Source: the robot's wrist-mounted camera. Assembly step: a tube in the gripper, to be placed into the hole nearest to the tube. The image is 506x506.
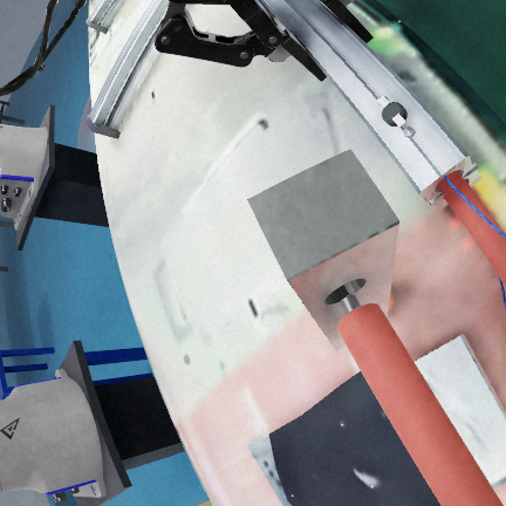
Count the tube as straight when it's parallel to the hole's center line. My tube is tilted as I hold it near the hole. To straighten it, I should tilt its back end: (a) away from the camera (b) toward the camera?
a
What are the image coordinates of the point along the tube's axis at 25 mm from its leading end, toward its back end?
(388, 368)
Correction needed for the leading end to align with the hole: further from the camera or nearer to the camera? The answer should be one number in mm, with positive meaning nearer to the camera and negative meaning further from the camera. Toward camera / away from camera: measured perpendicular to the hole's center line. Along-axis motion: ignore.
-4.4
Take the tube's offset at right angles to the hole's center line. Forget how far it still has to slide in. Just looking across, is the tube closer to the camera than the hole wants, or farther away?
closer
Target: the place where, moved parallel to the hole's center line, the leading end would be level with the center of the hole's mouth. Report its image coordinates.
(341, 289)
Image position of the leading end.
(346, 298)
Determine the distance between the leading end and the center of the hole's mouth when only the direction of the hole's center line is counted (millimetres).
3.4
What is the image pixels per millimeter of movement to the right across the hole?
3.1
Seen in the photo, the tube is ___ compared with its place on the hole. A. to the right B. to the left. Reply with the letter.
B
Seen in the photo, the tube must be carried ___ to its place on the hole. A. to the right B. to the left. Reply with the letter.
A
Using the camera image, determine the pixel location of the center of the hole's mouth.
(345, 291)
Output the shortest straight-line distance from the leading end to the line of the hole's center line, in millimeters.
4.4
